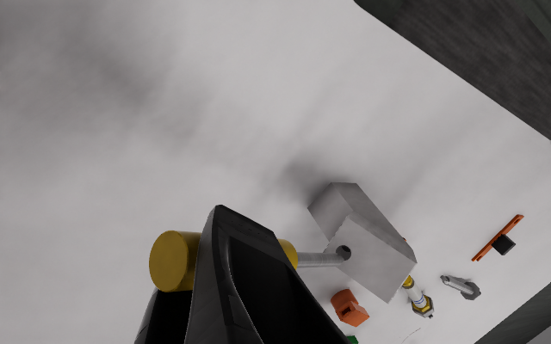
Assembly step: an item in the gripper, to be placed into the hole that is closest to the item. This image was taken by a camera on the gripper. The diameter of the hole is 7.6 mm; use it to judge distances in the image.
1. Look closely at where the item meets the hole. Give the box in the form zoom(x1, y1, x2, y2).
zoom(280, 200, 380, 300)
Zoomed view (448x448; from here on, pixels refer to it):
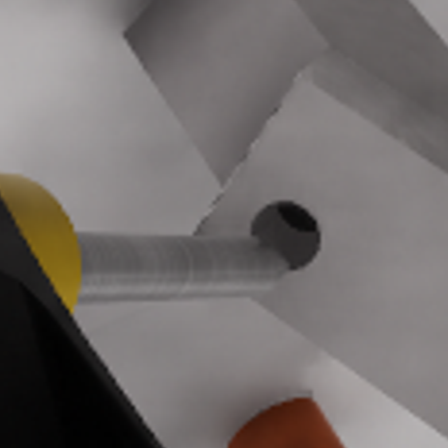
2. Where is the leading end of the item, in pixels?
(277, 266)
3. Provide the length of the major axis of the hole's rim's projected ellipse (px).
73 px
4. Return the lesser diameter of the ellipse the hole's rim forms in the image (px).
68 px
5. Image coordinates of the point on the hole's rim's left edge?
(249, 234)
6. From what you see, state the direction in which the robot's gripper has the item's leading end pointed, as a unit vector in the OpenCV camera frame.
[0.57, 0.19, 0.80]
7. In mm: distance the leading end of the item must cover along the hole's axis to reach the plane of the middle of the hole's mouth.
Hard to tell from nearly end-on: probably 0 to 15 mm. A look from the side would settle it.
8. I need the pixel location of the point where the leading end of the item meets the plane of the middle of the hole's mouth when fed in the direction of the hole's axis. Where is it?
(284, 253)
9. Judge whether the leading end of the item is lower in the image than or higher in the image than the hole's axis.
Lower
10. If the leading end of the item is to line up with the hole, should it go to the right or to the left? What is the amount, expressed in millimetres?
0.0 mm
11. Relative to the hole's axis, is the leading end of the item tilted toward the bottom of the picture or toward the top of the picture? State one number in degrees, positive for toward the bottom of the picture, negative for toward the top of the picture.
+10
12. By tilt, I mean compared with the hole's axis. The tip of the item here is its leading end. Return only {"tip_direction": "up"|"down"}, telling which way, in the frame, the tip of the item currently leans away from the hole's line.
{"tip_direction": "down"}
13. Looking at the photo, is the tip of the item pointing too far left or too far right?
It's pointing too far right.
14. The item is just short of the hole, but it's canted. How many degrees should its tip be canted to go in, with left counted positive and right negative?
+18°
